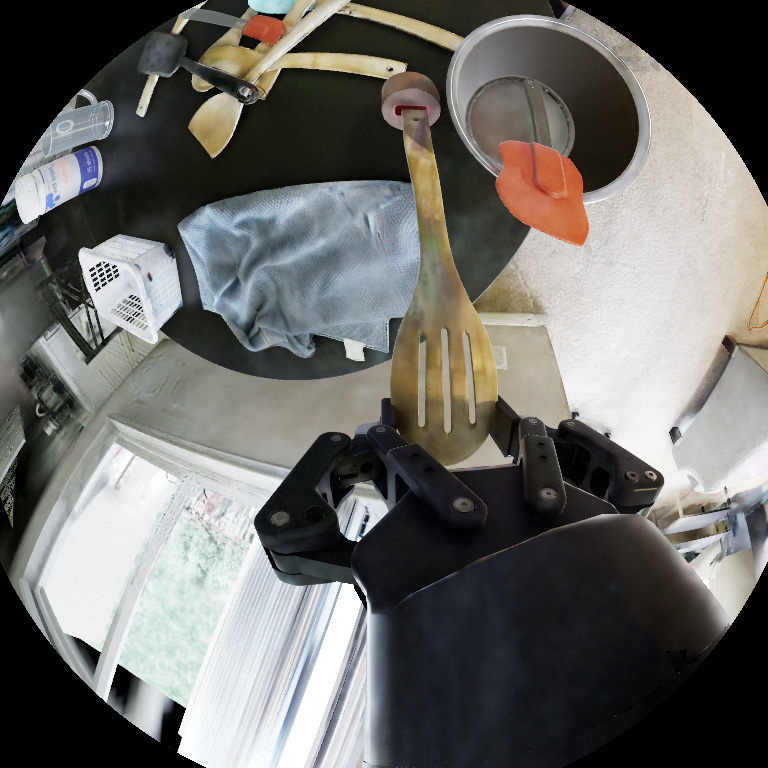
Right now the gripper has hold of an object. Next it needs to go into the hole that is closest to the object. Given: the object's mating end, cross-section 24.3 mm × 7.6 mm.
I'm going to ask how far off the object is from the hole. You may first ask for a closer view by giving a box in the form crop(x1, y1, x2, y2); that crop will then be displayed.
crop(380, 90, 480, 190)
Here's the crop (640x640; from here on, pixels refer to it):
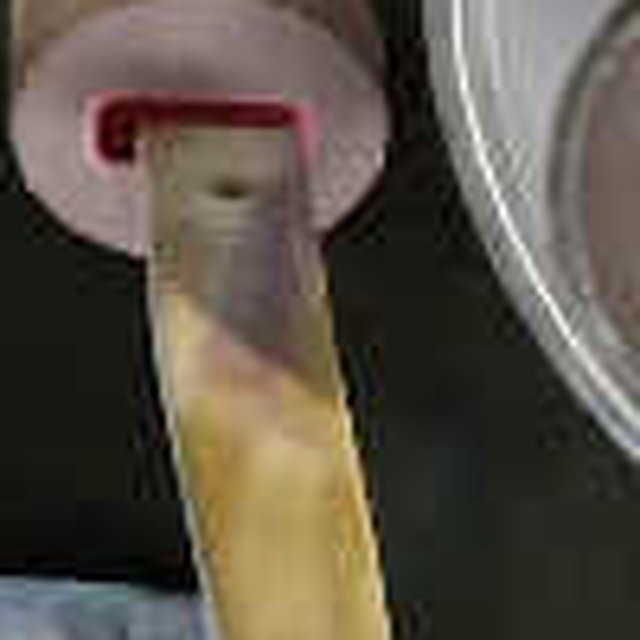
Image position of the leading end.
(220, 138)
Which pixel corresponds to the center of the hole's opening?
(200, 133)
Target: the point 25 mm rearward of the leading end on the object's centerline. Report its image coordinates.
(235, 221)
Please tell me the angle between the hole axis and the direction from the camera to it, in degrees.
33
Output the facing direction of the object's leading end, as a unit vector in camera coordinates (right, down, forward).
[-0.02, -0.99, 0.11]
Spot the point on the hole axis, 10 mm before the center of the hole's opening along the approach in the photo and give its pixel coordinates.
(203, 167)
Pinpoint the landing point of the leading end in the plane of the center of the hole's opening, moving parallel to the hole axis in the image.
(219, 131)
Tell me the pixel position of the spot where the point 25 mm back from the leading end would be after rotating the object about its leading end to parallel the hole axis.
(231, 227)
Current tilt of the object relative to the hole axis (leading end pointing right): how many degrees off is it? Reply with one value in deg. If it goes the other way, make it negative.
-1
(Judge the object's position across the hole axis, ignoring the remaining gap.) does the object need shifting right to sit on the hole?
no
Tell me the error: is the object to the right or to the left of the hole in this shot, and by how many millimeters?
To the right, 2.8 millimeters
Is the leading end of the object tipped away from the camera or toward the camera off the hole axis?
away
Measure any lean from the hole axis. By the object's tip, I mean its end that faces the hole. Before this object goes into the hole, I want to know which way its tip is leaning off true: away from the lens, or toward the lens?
Away from the lens
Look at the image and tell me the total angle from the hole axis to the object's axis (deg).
3
